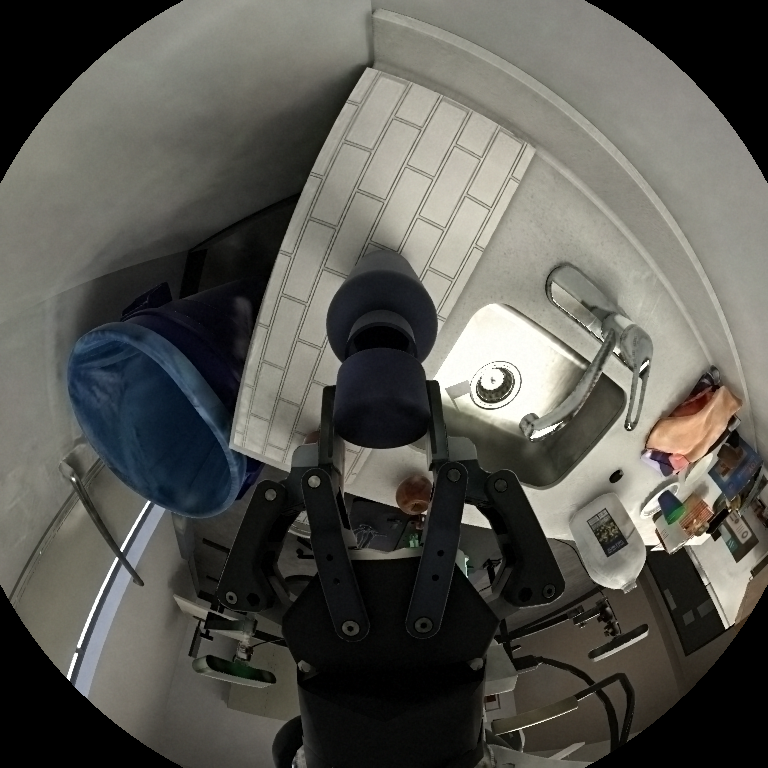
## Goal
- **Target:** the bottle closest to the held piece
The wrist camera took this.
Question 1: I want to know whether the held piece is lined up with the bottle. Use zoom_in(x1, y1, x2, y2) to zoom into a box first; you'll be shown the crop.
zoom_in(310, 290, 500, 480)
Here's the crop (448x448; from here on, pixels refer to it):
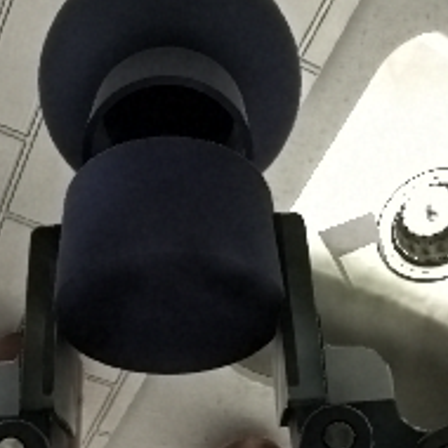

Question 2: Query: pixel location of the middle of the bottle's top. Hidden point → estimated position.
[167, 157]

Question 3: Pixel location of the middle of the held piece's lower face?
[168, 209]

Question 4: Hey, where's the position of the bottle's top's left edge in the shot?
[81, 155]

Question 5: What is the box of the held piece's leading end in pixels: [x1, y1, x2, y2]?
[64, 132, 272, 269]

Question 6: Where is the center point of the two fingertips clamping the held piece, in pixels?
[168, 236]

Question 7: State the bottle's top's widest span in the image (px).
172 px

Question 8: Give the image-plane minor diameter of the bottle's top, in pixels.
155 px

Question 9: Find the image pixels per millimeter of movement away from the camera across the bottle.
4.3

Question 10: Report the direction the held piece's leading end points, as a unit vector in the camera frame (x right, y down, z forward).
[-0.02, -0.77, 0.64]

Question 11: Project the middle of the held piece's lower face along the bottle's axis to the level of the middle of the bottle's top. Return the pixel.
[168, 186]

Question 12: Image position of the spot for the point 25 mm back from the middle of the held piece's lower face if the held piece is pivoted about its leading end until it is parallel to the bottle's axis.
[166, 279]

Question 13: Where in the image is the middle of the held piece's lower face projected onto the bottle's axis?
[167, 178]

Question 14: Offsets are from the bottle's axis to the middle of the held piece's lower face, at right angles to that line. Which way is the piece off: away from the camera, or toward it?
away

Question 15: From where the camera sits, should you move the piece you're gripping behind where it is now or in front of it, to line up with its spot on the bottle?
In front

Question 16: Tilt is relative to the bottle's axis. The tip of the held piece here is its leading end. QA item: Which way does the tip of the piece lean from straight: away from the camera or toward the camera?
The tip leans 20° toward the camera.

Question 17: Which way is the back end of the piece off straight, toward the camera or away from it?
Away from the camera, by 20°.

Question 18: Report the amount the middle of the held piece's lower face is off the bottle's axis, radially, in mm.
6.9 mm
